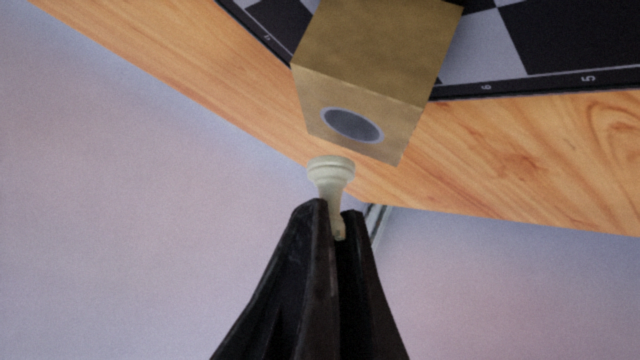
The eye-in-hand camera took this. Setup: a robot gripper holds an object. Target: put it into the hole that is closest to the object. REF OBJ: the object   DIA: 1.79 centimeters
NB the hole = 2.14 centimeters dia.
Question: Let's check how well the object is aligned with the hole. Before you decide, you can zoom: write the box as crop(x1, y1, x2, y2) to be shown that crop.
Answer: crop(240, 60, 430, 250)
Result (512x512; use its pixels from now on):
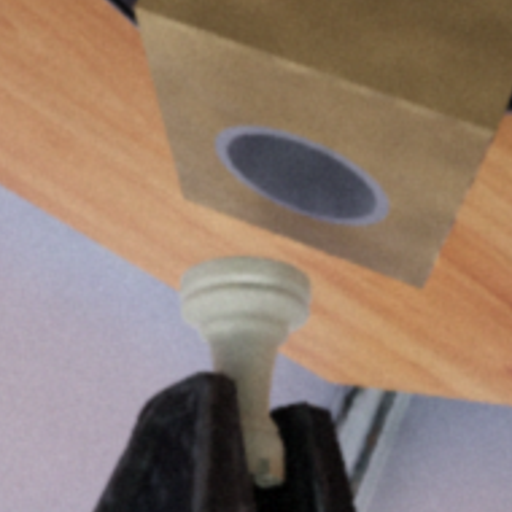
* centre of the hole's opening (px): [300, 178]
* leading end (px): [245, 281]
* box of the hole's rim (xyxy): [227, 133, 376, 218]
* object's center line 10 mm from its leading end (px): [243, 351]
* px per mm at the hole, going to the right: 7.5
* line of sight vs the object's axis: 68 deg
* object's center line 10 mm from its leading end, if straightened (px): [216, 347]
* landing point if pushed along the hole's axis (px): [286, 189]

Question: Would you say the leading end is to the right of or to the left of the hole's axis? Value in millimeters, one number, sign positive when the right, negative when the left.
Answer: -1.2

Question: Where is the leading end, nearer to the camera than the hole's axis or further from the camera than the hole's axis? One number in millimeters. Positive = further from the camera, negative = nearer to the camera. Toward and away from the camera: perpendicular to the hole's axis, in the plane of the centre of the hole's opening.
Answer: 5.8

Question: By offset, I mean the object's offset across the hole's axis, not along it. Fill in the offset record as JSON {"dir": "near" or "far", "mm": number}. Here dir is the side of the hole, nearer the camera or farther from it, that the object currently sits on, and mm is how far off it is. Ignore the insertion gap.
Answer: {"dir": "far", "mm": 5.8}

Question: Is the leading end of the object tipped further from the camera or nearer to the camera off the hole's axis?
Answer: further

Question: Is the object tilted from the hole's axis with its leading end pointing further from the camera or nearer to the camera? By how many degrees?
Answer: 9 deg further
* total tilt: 22 deg
